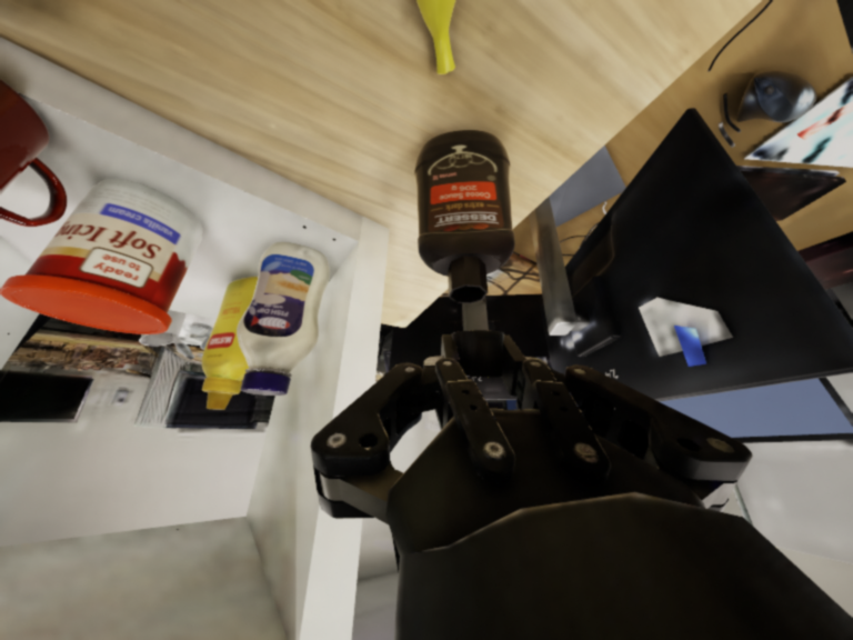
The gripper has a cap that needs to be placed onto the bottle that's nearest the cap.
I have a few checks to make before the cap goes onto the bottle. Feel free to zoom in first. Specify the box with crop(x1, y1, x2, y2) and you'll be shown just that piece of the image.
crop(400, 240, 550, 390)
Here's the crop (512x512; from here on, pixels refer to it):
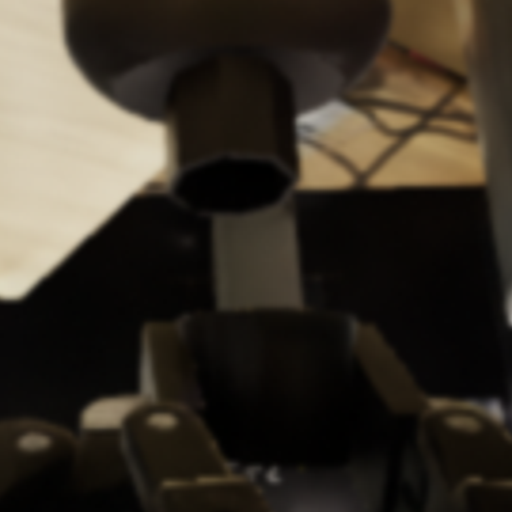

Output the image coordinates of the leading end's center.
(264, 319)

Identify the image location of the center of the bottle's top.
(232, 187)

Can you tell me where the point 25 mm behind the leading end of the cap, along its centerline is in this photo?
(267, 458)

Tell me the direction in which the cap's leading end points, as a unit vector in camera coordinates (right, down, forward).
[0.01, -0.98, 0.18]

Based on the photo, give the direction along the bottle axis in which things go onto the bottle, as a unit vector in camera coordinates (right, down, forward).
[0.02, -0.91, 0.41]

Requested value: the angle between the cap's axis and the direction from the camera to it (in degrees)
83 degrees

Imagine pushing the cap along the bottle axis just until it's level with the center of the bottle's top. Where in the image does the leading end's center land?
(255, 186)

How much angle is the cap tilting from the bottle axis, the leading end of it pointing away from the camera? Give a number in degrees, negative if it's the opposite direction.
-14

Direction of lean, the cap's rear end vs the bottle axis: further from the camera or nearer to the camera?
further
